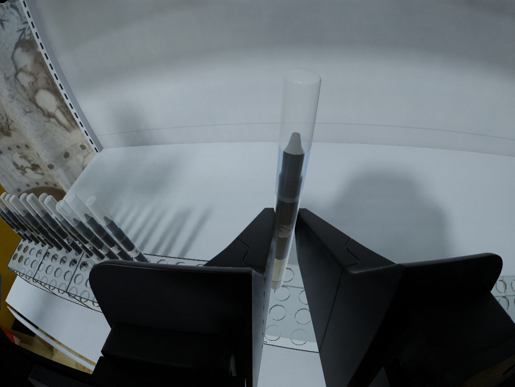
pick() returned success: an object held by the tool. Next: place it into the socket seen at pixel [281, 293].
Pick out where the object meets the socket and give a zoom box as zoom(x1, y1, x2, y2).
zoom(210, 240, 310, 340)
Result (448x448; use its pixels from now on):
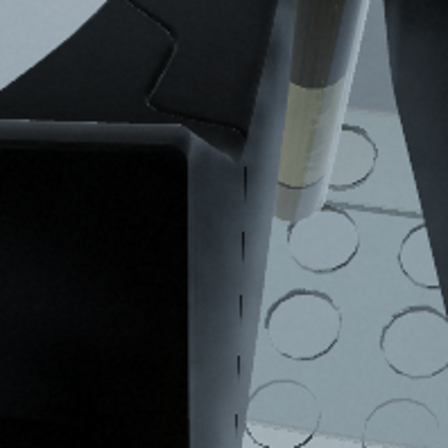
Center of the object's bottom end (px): (291, 194)
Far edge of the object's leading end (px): (283, 164)
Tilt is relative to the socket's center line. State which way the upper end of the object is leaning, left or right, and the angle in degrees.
Right, 10 degrees
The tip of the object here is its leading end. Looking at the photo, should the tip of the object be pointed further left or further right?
It should be pointed further right.
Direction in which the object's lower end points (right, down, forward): [0.00, 0.66, 0.75]
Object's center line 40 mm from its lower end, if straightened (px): (250, 55)
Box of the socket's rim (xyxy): [288, 205, 357, 270]
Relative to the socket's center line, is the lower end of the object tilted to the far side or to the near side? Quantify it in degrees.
Far side, 4°
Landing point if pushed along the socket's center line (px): (313, 269)
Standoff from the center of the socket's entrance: 32.2 mm
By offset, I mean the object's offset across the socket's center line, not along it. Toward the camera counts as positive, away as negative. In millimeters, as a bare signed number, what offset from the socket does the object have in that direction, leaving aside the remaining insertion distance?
5.2
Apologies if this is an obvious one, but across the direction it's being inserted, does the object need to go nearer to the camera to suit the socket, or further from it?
further
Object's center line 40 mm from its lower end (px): (312, 60)
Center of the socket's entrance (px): (322, 237)
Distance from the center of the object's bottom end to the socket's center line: 5.9 mm
